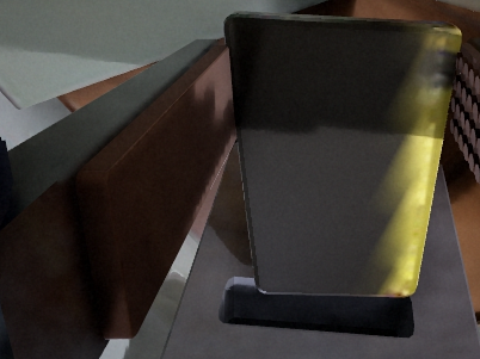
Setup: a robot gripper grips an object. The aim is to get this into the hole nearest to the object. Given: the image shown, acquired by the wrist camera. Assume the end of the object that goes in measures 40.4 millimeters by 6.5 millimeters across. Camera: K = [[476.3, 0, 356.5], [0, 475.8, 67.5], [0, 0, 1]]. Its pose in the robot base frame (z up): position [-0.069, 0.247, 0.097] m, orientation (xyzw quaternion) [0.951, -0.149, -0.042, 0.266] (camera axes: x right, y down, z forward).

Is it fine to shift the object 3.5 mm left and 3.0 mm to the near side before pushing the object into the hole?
Not yet. Swing the object's back end 6.9° right and 13.9° to the near side, pivoting on its leading end. Then make that move, and slide it straight in.

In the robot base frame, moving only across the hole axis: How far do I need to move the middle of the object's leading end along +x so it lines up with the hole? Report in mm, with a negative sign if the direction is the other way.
-3.4

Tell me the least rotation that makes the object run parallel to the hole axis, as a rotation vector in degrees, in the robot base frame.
[13, -6, -5]

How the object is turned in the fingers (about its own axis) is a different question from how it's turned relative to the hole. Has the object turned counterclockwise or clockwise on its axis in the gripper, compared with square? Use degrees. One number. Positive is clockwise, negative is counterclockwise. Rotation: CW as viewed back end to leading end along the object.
+0.4
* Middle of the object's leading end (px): (336, 289)
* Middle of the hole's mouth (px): (318, 306)
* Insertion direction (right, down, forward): [-0.14, 0.85, 0.51]
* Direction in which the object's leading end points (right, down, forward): [-0.04, 0.96, 0.29]
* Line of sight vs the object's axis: 48.2°
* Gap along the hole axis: 3.2 mm
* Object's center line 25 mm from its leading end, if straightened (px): (349, 218)
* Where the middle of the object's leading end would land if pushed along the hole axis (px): (335, 297)
